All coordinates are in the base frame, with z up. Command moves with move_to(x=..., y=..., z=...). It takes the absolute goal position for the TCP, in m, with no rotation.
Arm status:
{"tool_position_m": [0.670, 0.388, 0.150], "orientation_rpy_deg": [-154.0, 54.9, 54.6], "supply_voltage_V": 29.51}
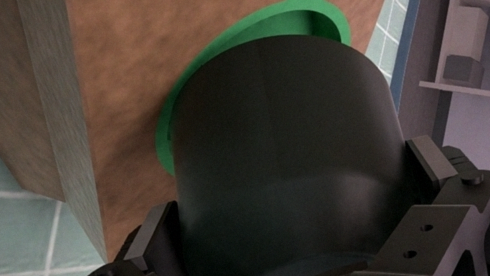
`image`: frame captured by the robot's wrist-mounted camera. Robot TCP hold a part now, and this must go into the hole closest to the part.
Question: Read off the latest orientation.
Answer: [-154.0, 54.9, 54.6]
